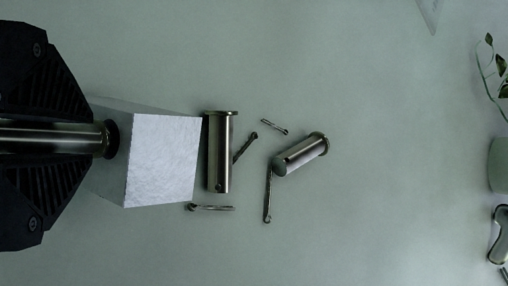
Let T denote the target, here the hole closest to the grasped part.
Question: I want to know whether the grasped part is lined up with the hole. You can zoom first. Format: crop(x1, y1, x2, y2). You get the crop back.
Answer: crop(0, 10, 210, 220)
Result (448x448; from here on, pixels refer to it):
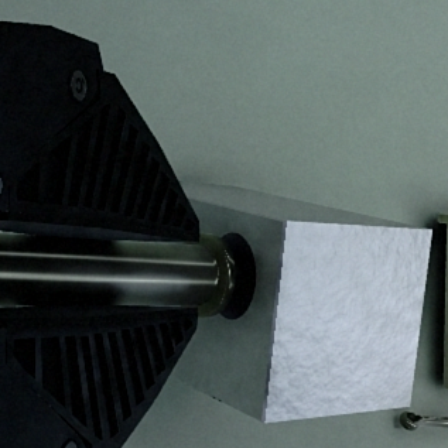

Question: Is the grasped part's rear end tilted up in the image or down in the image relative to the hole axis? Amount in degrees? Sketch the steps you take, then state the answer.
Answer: Leading end at (208, 275)
30 mm back along its center line: (88, 272)
If it were straight, that would be at (73, 273)
The difference has a component of 1.9 px up in the image
At about 4.98 px/mm, that's 1.9 / 4.98 = 0.4 mm
Its rear end leans asin(0.4 / 30) = 1° that way, so its leading end points down in the image
=> up, 1 degree

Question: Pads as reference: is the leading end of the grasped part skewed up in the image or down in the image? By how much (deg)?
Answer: 0 degrees

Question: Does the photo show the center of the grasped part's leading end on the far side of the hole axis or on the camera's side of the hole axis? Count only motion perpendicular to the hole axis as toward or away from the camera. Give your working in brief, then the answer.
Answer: Leading end at (208, 275), hole at (231, 276)
Gap along the axis ≈ 4.8 mm
Pushed straight in, it lands at (227, 275)
Its miss has a component of 4.2 px away from the camera
Scale that way ≈ 2.38 px/mm
Offset = 4.2 / 2.38 = 1.8 mm
=> far side

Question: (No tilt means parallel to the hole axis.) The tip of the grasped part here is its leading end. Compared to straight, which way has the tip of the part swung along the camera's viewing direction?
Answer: Away from the camera

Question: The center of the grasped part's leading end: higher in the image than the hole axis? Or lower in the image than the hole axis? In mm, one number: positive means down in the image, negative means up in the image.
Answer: -0.1
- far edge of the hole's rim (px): (208, 275)
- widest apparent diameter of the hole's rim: 87 px
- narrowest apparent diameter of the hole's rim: 47 px
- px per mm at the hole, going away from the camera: 2.4
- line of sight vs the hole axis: 59 degrees
